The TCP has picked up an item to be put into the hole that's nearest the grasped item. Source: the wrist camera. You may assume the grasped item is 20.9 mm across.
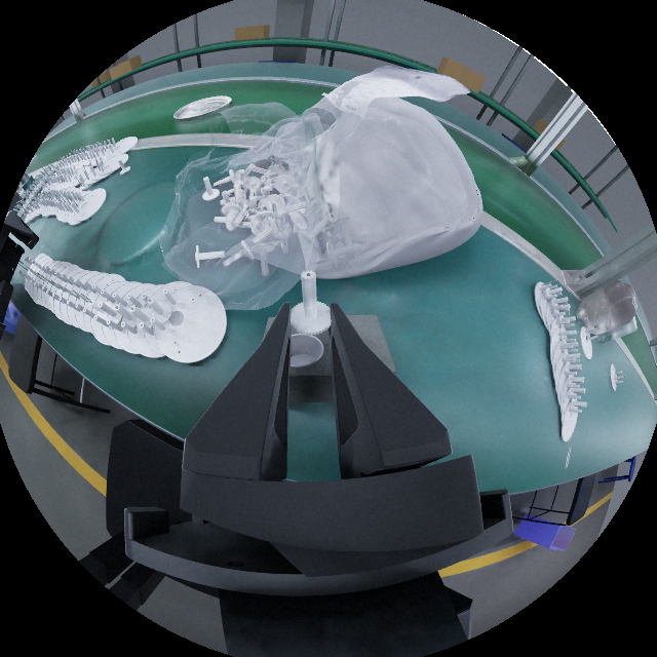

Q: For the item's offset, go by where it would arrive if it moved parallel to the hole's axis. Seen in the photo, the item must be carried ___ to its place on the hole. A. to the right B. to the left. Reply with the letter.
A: B
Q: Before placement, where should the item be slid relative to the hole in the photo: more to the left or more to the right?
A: It should be slid more to the left.
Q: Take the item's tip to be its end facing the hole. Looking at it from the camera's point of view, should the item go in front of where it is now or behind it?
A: behind
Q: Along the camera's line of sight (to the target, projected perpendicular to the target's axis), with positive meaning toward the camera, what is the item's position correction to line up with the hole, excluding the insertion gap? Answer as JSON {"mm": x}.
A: {"mm": -6.0}
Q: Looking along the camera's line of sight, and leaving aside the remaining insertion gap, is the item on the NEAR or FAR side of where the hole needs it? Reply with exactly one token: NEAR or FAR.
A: NEAR
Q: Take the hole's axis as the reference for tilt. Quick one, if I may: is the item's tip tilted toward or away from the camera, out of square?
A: Away
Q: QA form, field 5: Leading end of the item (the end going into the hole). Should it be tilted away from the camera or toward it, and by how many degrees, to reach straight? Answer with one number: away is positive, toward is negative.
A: -13.1°
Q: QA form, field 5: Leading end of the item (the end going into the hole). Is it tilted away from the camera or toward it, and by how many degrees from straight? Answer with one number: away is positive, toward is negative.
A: 13.1°
